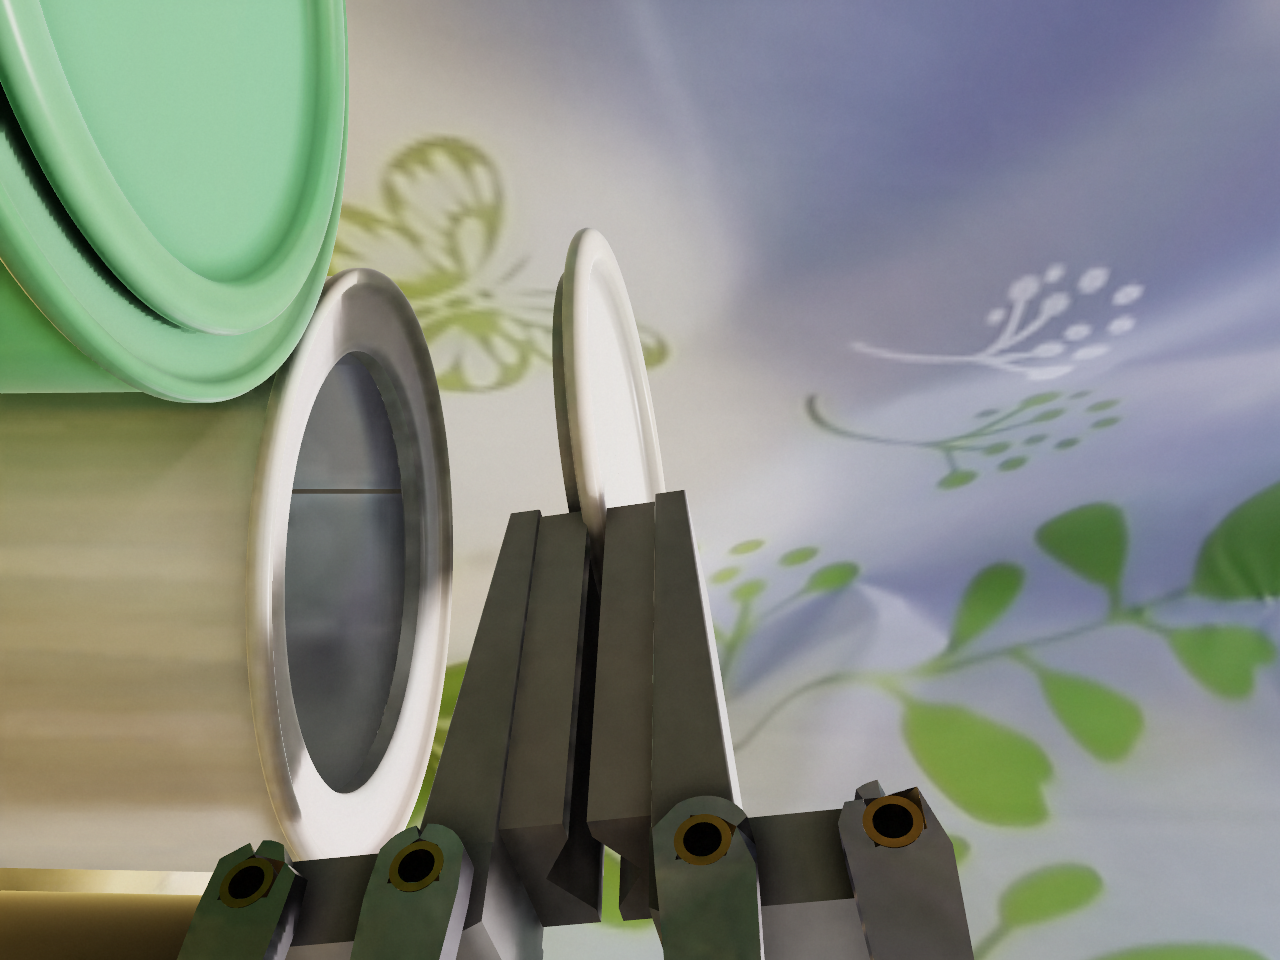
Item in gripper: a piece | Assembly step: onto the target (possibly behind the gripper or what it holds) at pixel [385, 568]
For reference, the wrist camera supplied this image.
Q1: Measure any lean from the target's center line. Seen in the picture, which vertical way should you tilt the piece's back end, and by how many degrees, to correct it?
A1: Down, 8°
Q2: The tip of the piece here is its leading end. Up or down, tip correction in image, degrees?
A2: Up 8°
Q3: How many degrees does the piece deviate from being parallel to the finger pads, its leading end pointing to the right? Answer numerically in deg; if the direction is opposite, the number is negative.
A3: -90
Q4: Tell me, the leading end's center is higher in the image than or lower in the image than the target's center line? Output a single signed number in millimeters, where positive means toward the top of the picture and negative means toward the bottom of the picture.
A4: 18.7
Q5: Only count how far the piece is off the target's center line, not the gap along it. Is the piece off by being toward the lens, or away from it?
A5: Away from the lens, 17.5 mm.
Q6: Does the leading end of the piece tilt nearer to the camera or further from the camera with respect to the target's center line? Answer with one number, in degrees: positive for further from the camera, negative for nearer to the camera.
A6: 4
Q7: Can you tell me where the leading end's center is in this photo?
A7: (601, 466)
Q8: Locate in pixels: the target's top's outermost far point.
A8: (454, 557)
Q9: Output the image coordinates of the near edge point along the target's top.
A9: (266, 587)
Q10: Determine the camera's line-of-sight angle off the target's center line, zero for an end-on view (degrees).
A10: 73°
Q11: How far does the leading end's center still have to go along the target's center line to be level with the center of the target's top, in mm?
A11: 36.1 mm
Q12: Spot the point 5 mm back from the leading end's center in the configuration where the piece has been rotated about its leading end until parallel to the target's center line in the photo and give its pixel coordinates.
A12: (628, 466)
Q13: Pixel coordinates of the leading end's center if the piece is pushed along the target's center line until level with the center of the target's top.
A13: (413, 465)
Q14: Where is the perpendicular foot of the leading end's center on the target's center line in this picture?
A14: (591, 570)
